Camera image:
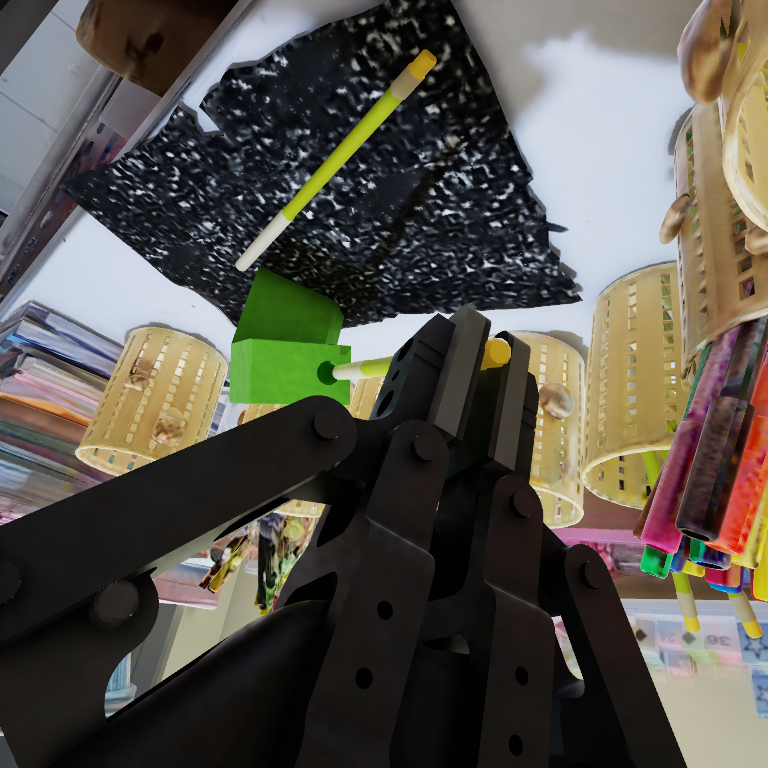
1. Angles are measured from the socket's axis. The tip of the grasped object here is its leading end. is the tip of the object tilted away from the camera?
yes
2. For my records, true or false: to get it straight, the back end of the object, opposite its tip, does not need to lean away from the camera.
False
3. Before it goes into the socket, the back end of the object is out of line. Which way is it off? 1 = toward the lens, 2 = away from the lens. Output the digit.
1
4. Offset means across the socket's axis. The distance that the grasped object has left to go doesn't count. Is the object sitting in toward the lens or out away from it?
out
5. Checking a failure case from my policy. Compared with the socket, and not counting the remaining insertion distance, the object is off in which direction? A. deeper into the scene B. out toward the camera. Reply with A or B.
A
